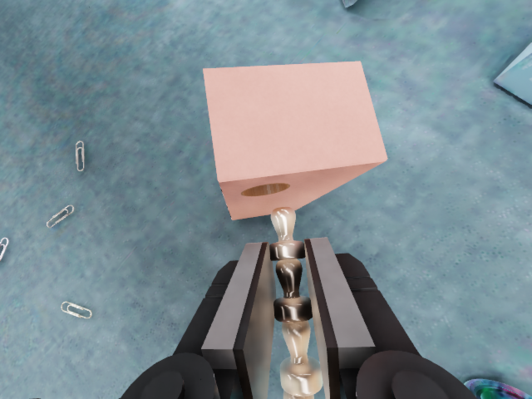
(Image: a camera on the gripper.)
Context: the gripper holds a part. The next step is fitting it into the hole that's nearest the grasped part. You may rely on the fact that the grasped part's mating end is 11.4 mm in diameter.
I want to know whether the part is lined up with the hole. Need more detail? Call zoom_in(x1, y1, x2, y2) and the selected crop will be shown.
zoom_in(160, 140, 390, 370)
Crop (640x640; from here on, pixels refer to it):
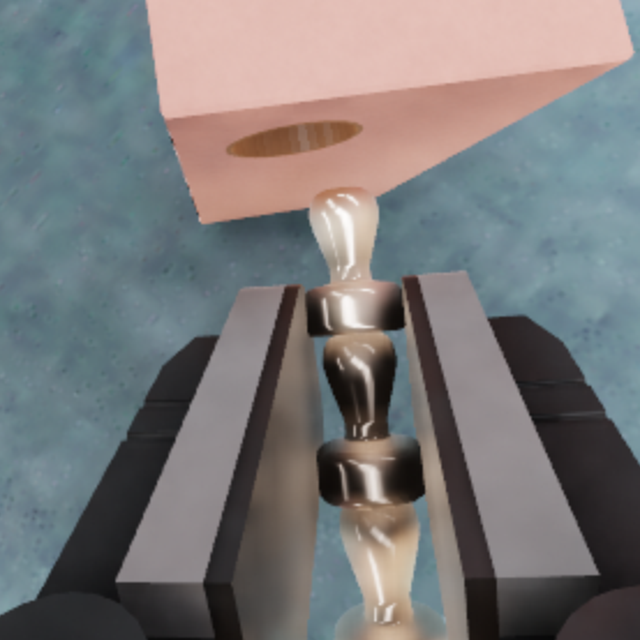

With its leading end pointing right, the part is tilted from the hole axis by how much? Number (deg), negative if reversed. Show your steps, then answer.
Leading end at (341, 191)
30 mm back along its center line: (370, 463)
If it were straight, that would be at (389, 453)
The difference has a component of 20.4 px left
At about 9.16 px/mm, that's 20.4 / 9.16 = 2.2 mm
Its back end leans asin(2.2 / 30) = 4° that way, so its leading end points right
Final answer: 4

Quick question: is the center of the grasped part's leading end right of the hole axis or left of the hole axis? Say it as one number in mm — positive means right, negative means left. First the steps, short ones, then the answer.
Leading end at (341, 191), hole at (294, 140)
Gap along the axis ≈ 7.1 mm
Pushed straight in, it lands at (330, 134)
Its miss has a component of 36.8 px right
Scale that way ≈ 8.16 px/mm
Offset = 36.8 / 8.16 = 4.5 mm
Final answer: 4.5

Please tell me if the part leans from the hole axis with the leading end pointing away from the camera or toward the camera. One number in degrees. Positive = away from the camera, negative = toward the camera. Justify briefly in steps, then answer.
If it were straight, the part would be seen about 83° from end-on
It's seen about 77° from end-on
Its back end leans 83 - 77 = 6° toward the camera, so its leading end points away from the camera
Final answer: 6

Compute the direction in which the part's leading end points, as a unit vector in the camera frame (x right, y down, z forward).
[-0.08, -0.96, 0.27]

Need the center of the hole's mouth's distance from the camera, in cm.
7.3 cm
